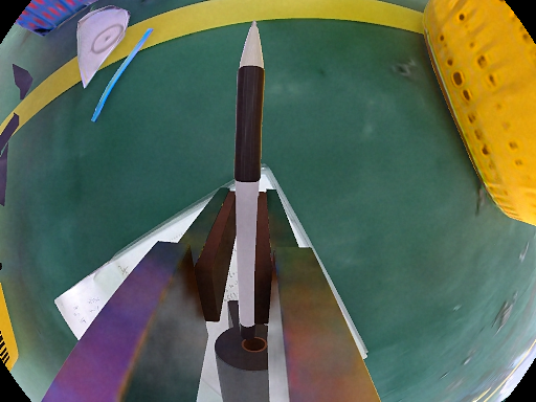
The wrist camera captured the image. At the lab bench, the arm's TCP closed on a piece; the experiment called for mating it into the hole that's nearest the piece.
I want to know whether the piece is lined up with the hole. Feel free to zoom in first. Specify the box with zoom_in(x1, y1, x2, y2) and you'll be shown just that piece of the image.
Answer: zoom_in(180, 270, 290, 380)
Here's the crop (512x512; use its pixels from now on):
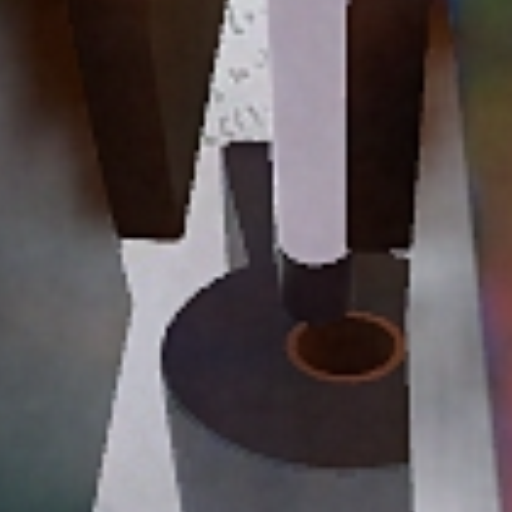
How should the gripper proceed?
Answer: Swing the piece's tail end 16 degrees away from the viewer, pivoting on its leading end. Shift the piece 3 mm to the right. Then push it straight in.
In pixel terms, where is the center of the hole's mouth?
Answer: (345, 345)
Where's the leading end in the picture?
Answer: (317, 302)
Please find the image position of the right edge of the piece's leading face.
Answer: (354, 302)
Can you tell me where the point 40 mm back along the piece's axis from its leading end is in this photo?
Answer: (311, 31)
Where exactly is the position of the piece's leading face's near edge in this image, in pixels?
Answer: (317, 330)
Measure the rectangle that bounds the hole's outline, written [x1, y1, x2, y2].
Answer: [295, 316, 396, 375]
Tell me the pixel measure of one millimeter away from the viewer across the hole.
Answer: 5.2
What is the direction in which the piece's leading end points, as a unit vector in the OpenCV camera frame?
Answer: [-0.04, 0.96, 0.29]
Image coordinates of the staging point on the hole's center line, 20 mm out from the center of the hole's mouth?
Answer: (344, 206)
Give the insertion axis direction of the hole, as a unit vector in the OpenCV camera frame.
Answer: [-0.02, 1.00, 0.02]
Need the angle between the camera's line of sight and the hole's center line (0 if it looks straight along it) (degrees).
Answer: 50 degrees
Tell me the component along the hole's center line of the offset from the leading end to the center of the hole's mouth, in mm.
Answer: 7 mm
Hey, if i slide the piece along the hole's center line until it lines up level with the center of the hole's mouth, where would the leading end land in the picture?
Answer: (318, 347)
